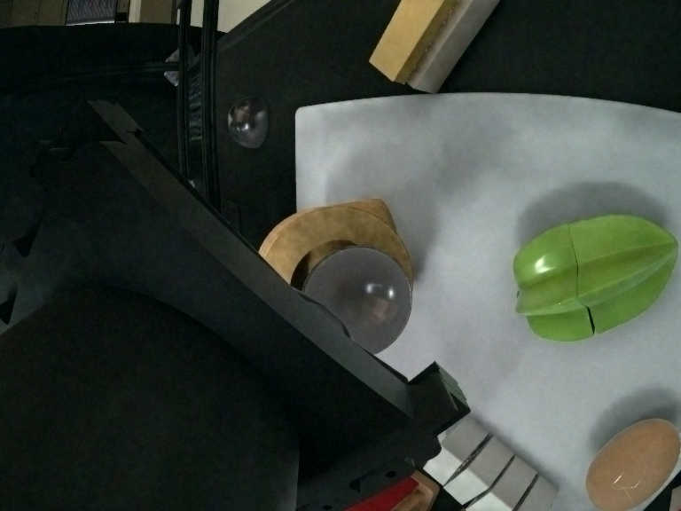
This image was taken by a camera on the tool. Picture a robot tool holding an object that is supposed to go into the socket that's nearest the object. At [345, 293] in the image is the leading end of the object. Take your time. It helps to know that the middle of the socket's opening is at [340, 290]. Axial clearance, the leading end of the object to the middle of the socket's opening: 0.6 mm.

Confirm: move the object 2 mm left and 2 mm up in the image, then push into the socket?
No. Swing the object's tail end 4 deg right and 3 deg down in the image, pivoting on its leading end. Then make that move, and push it straight in.
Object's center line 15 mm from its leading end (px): [352, 299]
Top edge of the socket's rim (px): [340, 238]
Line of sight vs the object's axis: 17 deg
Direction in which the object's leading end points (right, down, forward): [-0.23, -0.06, 0.97]
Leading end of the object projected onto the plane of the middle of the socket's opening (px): [344, 293]
